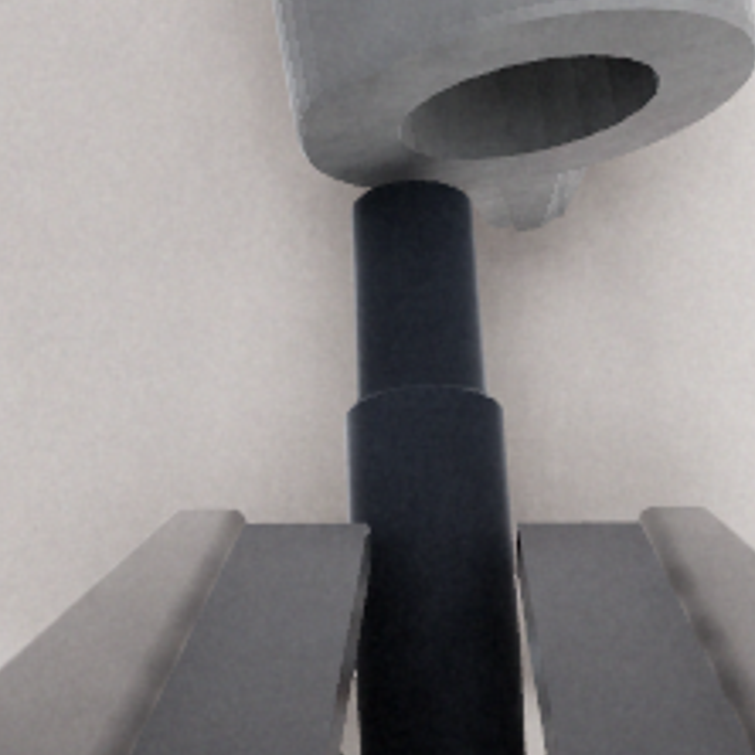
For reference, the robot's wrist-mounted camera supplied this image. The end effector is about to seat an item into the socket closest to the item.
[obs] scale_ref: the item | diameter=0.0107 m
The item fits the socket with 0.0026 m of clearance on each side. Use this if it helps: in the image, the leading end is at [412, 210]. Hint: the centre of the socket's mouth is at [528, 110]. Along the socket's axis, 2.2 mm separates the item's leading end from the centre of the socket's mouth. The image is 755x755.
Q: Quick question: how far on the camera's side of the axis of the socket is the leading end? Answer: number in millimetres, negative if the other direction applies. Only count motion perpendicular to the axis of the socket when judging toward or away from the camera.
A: -7.6

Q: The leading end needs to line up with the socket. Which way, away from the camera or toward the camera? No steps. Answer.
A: toward

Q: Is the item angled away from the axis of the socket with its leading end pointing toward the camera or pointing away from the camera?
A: away

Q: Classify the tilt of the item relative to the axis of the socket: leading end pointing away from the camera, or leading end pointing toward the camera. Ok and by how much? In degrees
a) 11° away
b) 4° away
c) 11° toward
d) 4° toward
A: a

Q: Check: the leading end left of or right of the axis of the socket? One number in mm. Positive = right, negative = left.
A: -8.3

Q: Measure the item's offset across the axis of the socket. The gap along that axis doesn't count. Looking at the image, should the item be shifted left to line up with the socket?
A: No
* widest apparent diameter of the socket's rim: 265 px
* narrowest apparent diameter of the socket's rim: 89 px
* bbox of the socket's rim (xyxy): [398, 55, 659, 159]
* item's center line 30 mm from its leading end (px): [438, 659]
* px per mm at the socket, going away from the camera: 5.6
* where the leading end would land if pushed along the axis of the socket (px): [405, 176]
